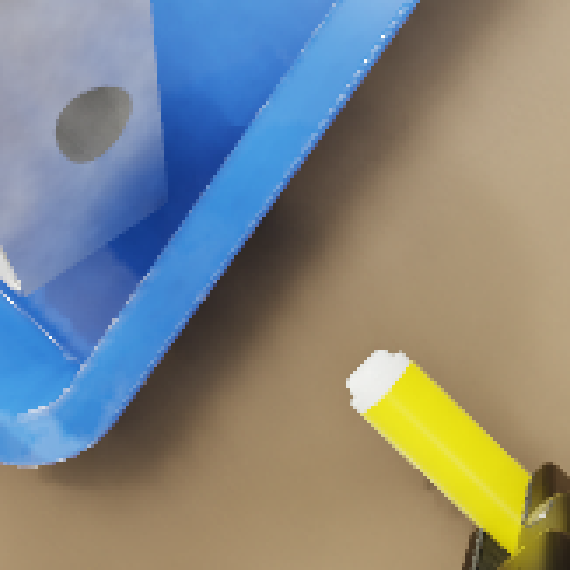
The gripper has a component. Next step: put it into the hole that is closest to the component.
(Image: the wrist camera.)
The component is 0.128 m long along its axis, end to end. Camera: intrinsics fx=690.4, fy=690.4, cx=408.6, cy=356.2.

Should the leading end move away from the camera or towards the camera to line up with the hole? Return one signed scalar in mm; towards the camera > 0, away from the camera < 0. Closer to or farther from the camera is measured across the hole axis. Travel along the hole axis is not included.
+1.7
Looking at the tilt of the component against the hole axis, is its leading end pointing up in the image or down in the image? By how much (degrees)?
2.7 degrees up
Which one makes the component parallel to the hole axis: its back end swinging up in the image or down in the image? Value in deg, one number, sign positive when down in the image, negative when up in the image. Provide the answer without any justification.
-2.7
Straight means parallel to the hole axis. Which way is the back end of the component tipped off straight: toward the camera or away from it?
The back end is tipped away from the camera.
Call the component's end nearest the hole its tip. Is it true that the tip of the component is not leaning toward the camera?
No
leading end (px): (361, 365)
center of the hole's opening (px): (94, 124)
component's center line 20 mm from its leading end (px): (430, 431)
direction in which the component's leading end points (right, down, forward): [-0.72, -0.69, -0.11]
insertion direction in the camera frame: [-0.75, -0.65, 0.11]
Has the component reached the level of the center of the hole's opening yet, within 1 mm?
no
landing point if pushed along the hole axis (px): (94, 132)
